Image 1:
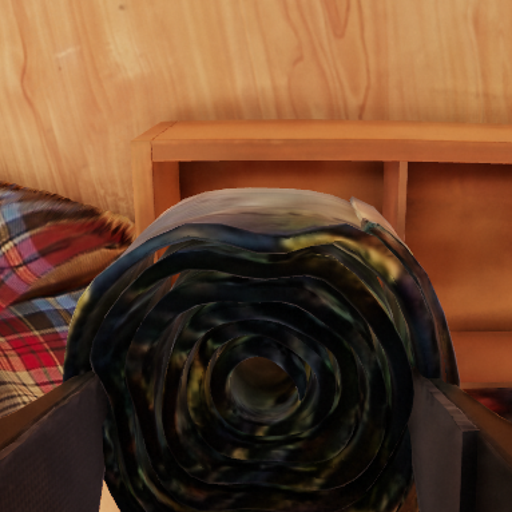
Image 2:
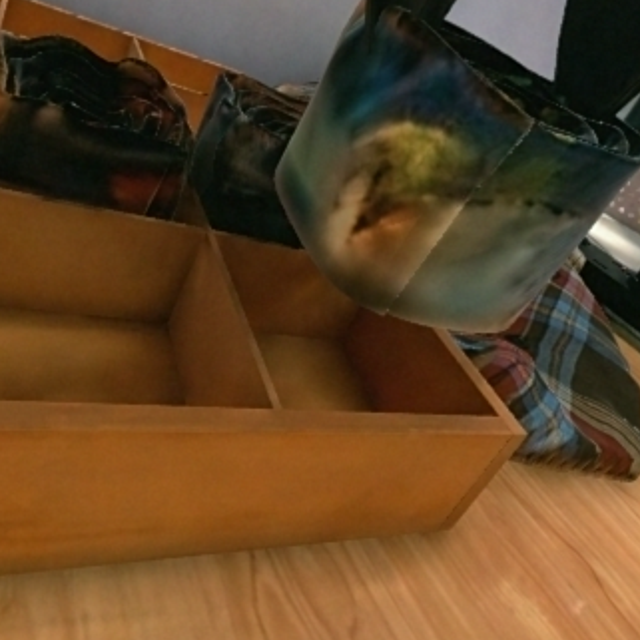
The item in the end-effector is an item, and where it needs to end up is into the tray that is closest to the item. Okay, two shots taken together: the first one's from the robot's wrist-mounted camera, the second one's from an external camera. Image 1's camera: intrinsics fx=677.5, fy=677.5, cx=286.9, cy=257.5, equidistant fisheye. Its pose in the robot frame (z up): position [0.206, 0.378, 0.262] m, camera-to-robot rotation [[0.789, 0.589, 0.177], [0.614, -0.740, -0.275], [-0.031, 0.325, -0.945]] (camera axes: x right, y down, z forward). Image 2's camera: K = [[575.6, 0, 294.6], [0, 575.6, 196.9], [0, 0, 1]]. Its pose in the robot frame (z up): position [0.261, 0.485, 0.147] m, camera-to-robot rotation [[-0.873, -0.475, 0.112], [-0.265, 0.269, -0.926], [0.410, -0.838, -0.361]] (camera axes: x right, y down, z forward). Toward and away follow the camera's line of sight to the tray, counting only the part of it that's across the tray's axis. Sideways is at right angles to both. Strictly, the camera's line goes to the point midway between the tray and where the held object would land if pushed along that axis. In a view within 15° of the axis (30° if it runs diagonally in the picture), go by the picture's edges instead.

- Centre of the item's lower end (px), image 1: (271, 321)
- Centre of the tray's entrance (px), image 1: (276, 278)
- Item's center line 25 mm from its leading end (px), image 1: (268, 353)
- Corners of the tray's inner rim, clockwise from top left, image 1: (151, 160), (400, 160), (389, 384), (167, 381)
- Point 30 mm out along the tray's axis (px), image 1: (271, 314)
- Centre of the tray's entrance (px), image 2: (347, 319)
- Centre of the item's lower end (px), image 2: (391, 238)
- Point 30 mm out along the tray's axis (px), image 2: (387, 249)
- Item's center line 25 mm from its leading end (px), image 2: (432, 176)
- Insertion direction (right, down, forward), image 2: [-0.41, 0.84, 0.36]
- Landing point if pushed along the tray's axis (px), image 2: (345, 318)
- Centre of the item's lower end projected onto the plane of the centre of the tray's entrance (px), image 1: (277, 280)
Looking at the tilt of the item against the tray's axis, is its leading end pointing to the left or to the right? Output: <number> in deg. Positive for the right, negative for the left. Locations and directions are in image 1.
0
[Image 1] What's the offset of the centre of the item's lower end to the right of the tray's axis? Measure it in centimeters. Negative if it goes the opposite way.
0.04
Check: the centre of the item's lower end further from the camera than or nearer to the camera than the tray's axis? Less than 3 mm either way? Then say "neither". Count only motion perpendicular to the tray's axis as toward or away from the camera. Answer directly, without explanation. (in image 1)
neither
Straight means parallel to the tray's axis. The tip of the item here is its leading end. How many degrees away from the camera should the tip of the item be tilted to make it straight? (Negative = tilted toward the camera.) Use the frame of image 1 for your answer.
-5°
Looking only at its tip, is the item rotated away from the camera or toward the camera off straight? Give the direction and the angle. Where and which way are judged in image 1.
Away from the camera, 5°
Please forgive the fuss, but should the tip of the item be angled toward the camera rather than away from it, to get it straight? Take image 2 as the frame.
Yes
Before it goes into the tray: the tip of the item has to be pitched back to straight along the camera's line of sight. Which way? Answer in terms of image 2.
Toward the lens
